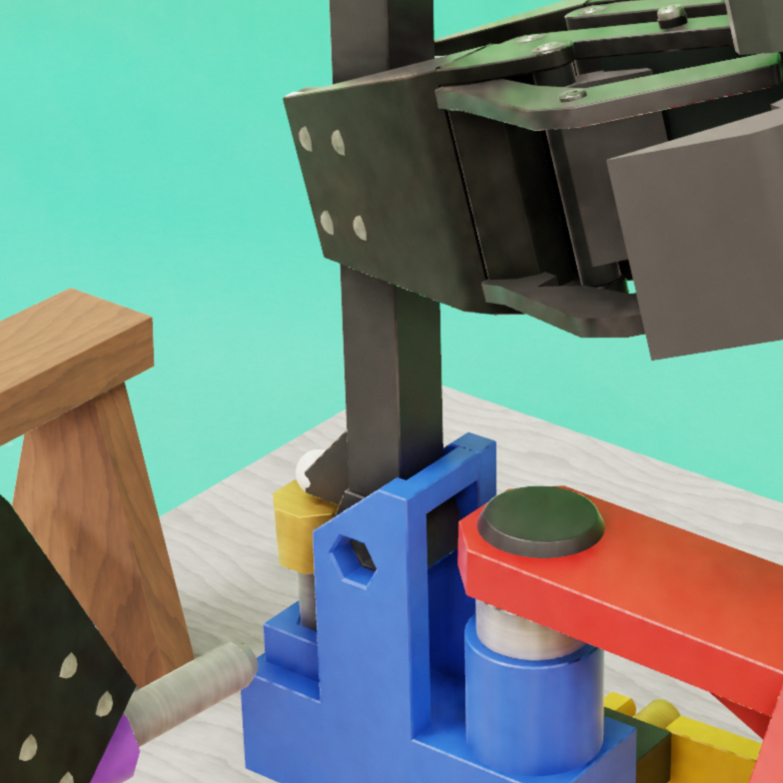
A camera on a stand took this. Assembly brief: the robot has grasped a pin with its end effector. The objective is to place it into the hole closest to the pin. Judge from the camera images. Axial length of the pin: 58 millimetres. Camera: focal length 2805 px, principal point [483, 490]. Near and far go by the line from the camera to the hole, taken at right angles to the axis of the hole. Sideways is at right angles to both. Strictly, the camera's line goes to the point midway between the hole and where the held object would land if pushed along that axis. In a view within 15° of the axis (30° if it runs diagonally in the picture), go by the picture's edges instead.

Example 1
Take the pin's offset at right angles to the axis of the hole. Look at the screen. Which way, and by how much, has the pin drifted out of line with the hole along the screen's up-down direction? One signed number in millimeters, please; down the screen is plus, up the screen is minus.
+3 mm
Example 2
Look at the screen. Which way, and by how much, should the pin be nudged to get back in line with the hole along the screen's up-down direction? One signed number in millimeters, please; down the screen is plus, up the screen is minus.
-3 mm
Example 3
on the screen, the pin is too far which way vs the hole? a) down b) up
a
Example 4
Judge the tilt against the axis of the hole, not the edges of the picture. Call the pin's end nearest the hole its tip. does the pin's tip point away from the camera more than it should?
no
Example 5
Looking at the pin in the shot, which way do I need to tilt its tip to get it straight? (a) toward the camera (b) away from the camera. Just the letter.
b
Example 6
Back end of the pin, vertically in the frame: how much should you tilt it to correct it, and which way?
4°, down
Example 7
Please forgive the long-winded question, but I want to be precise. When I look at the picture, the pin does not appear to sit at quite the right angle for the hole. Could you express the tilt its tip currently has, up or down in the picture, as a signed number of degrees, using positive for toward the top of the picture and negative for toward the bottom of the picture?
-4°
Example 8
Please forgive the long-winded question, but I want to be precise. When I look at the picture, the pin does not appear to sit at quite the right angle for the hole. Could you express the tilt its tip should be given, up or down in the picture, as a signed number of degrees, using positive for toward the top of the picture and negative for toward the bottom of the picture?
+4°
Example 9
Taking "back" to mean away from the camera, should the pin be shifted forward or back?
back
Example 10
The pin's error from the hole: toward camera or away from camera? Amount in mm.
Toward camera, 1 mm.
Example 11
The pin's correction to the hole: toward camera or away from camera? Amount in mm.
Away from camera, 1 mm.
